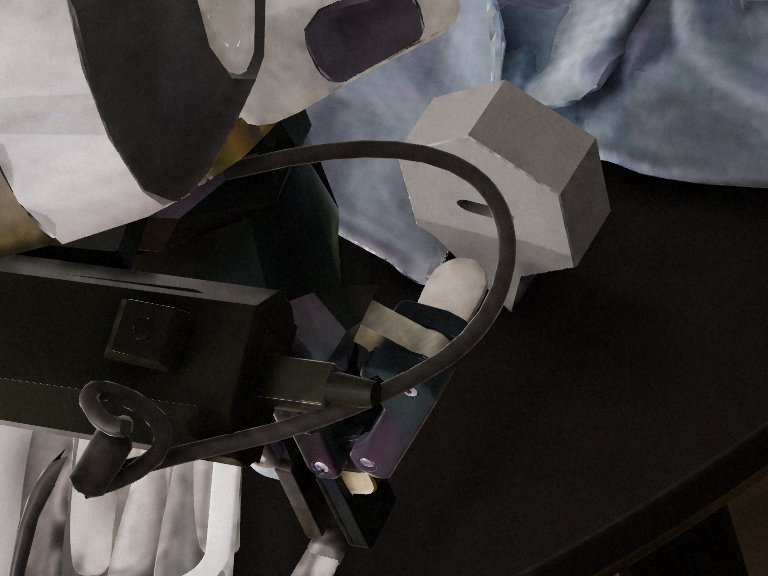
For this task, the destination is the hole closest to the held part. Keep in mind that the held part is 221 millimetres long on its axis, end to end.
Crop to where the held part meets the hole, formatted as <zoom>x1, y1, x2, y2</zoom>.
<zoom>390, 150, 550, 310</zoom>
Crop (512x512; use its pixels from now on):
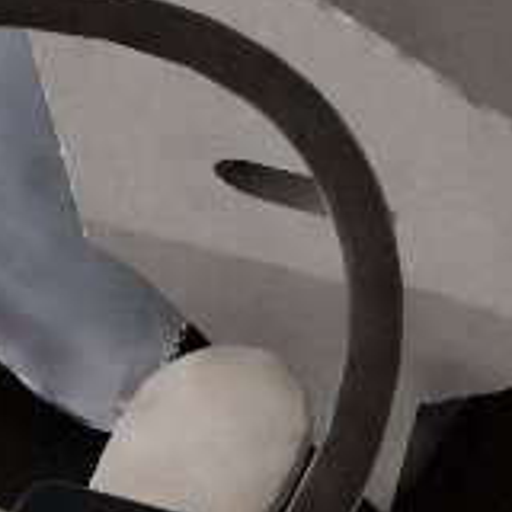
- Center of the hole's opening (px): [305, 194]
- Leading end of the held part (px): [255, 351]
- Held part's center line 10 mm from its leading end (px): [217, 427]
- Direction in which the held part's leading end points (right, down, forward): [0.40, -0.79, 0.45]
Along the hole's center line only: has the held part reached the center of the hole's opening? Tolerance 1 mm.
No
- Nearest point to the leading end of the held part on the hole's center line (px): [250, 278]
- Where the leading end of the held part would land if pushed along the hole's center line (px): [309, 267]
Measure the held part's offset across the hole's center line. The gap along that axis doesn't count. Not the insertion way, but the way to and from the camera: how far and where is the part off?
11.3 mm too far from the camera
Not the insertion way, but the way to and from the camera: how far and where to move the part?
11.3 mm closer to the camera
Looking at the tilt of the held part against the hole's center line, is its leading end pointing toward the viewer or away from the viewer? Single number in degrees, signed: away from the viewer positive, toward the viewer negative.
-4
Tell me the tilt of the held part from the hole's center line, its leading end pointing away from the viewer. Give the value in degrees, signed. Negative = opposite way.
-4
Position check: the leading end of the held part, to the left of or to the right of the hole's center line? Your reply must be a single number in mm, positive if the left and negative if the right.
-4.6
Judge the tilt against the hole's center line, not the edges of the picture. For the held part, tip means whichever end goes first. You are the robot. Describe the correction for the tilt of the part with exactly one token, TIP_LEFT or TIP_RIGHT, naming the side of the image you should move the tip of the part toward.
TIP_RIGHT
